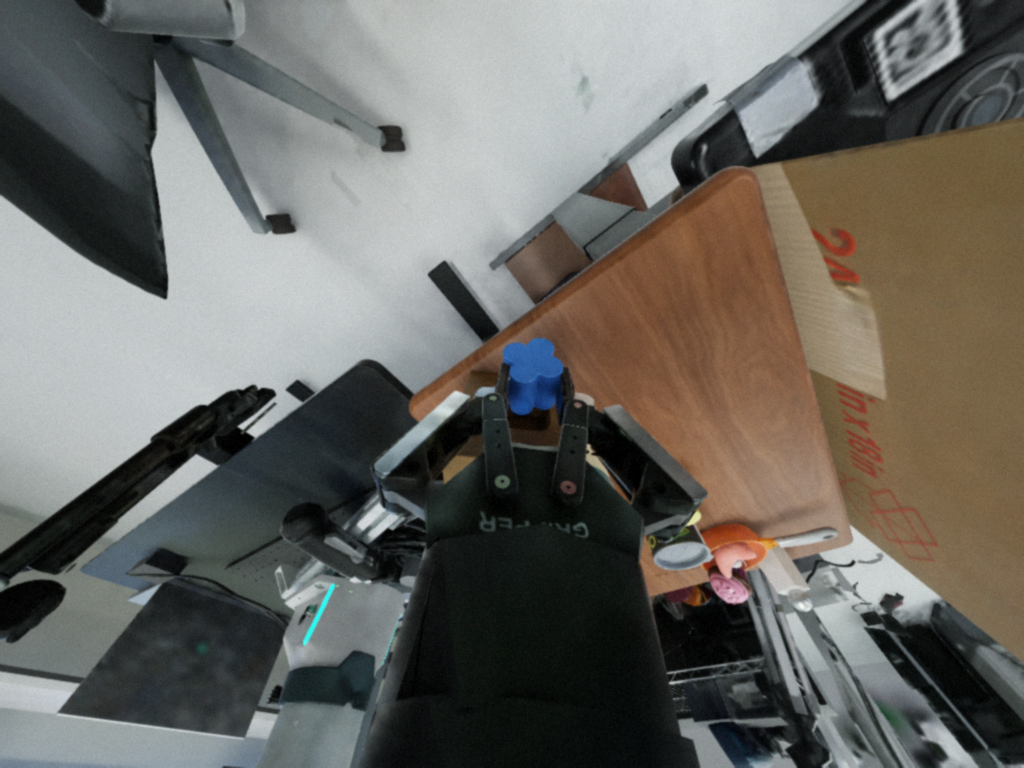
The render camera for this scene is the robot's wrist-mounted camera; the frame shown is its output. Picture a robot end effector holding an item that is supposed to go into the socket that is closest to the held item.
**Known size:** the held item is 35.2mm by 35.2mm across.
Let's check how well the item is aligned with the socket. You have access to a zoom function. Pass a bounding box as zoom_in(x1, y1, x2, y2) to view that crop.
zoom_in(450, 310, 610, 470)
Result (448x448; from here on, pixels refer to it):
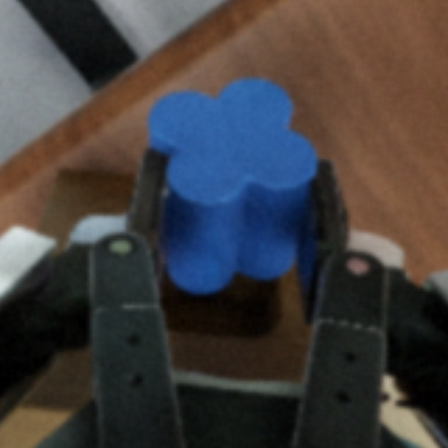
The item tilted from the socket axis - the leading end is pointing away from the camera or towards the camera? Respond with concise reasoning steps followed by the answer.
If it were straight, the item would be seen about 54° from end-on
It's seen about 35° from end-on
Its tail end leans 54 - 35 = 19° towards the camera, so its leading end points away from the camera
Answer: away
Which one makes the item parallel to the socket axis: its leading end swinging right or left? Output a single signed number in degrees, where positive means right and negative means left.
0
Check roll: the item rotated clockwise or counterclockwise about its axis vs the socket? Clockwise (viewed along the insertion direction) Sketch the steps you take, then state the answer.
Across its leading end, its midline runs from [159, 246] to [283, 219]
Matched to the socket, that would run from [157, 227] to [287, 237]
So it's rolled about 20° counterclockwise
Answer: counterclockwise
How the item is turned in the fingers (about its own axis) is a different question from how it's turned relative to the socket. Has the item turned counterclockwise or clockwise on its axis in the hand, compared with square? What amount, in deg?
counterclockwise, 20°
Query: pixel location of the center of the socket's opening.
[210, 285]
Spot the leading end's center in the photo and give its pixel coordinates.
[222, 232]
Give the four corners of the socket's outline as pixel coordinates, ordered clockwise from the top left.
[147, 237], [279, 248], [283, 341], [131, 327]
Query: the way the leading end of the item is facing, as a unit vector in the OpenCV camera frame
[-0.01, 0.59, 0.81]
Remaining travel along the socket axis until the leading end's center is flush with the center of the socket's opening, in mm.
19.0 mm
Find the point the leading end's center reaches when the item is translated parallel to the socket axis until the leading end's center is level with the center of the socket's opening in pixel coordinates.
[216, 286]
